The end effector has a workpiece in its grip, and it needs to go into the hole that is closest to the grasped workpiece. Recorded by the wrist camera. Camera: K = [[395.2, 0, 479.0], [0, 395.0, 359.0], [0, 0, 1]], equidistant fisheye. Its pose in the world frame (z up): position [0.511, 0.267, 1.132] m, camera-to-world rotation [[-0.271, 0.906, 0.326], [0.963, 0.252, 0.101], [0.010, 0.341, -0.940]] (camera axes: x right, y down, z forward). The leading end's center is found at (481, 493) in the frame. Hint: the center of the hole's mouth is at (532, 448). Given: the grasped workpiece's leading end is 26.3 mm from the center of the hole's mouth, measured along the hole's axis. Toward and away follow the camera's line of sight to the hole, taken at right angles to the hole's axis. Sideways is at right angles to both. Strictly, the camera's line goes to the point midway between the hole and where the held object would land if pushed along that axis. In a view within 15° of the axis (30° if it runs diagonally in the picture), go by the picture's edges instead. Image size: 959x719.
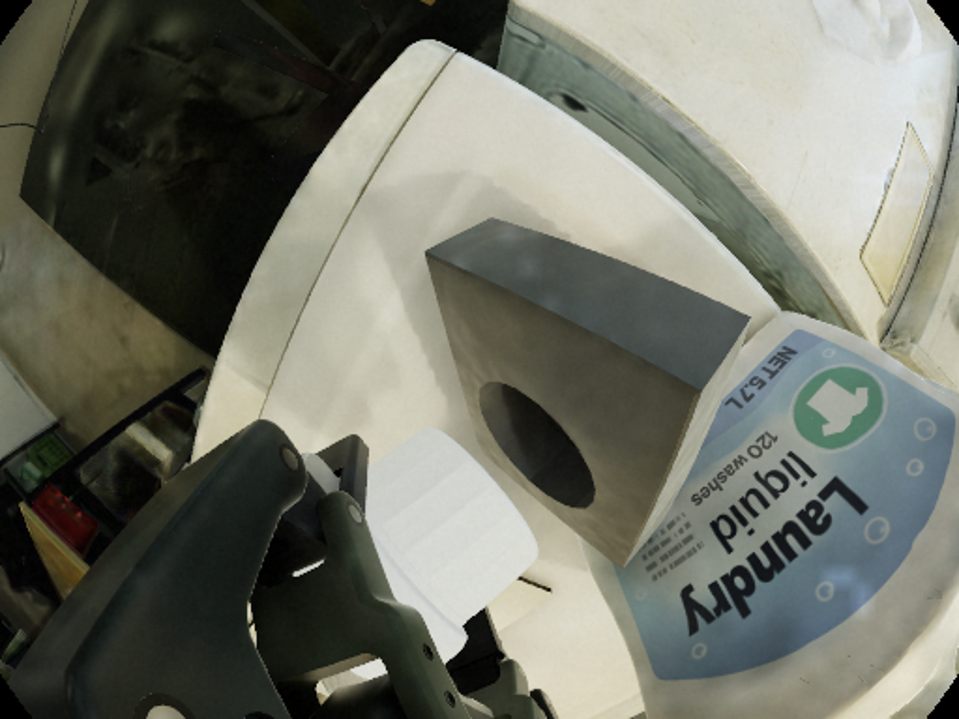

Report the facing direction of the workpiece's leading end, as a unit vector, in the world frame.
[-0.56, 0.63, -0.53]

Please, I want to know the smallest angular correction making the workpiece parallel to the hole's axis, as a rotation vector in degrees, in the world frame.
[0, 0, 0]

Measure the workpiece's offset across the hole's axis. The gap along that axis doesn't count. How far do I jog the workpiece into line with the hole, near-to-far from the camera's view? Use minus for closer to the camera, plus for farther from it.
+4.8 mm

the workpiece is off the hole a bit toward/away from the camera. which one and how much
toward, 4.8 mm

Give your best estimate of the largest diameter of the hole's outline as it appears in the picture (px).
161 px

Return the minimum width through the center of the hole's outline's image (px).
60 px

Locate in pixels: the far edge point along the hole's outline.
(513, 464)

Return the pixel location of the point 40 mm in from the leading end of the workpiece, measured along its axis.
(386, 566)

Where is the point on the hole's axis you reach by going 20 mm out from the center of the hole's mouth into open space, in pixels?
(492, 483)

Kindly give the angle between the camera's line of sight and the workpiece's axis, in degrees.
79°

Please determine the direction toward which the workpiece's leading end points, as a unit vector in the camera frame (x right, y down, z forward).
[0.75, -0.53, 0.38]

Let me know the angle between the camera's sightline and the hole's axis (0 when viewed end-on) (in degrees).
69°

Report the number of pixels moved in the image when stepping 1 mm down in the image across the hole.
2.7

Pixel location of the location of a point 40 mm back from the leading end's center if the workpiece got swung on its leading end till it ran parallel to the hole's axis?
(386, 566)

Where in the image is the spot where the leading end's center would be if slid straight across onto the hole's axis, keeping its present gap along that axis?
(478, 494)

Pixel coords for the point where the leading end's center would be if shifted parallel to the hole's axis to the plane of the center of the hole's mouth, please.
(536, 445)
